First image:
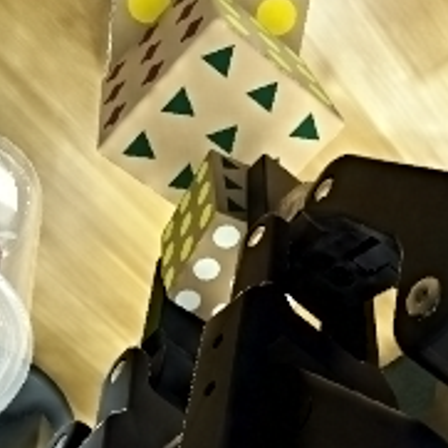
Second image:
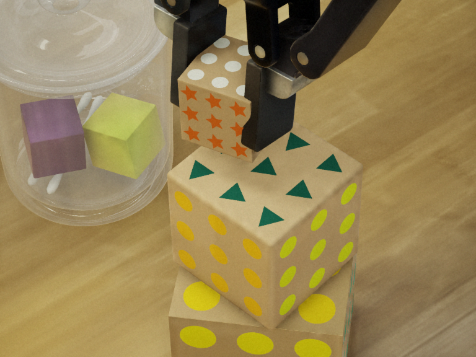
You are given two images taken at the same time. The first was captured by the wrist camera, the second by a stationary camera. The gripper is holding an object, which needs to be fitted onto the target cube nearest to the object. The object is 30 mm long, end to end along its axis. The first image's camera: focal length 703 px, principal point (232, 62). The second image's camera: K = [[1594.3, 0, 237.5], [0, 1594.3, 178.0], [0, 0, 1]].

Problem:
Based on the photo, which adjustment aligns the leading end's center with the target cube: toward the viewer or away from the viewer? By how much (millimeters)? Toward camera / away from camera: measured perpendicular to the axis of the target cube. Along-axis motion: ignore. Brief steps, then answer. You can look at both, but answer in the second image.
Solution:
The second image: leading end at (235, 127), target cube at (265, 167)
The first image: leading end at (233, 211), target cube at (224, 138)
Let g be the gap along the axis, d the offset away from the second image's camera, and s the offset to the right in the second image
s ≈ -11.2 mm
In the second image it looks 14.9 mm out along the axis: 0.67 g + 0.74 d + 0.01 s = 14.9
In the first image it looks -3.5 mm across the axis (right is positive): -0.97 d + 0.26 s = -3.5
Solving: g = 21.7 mm, d = 0.6 mm
Answer: Toward, 0.6 mm
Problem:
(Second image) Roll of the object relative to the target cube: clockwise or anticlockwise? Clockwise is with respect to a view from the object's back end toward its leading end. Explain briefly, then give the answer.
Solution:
Across its leading end, its midline runs from (200, 115) to (270, 139)
Matched to the target cube, that would run from (206, 110) to (264, 145)
So it's rolled about 15° anticlockwise
Answer: Anticlockwise
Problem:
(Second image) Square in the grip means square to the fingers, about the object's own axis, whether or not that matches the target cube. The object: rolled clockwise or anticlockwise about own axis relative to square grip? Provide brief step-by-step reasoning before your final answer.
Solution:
Across its leading end, its midline runs from (200, 115) to (270, 139)
Square in the fingers, that would run from (205, 110) to (265, 145)
So it's rolled about 14° anticlockwise
Answer: Anticlockwise
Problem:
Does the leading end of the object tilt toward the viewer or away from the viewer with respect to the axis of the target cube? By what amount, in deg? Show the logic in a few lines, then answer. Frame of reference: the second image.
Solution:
Leading end at (235, 127)
20 mm back along its center line: (233, 86)
If it were straight, that would be at (234, 89)
The difference has a component of 2.7 px away from the viewer
At about 1.97 px/mm, that's 2.7 / 1.97 = 1.4 mm
Its back end leans asin(1.4 / 20) = 4° that way, so its leading end points toward the viewer
Answer: Toward, 4 degrees
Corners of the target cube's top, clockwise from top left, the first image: (218, 15), (348, 125), (230, 246), (95, 152)
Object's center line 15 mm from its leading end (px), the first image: (238, 245)
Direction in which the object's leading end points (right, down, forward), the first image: [-0.08, -0.37, 0.93]
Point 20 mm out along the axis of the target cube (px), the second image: (265, 131)
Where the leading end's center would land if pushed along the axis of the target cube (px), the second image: (235, 166)
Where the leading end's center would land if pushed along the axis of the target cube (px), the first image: (222, 172)
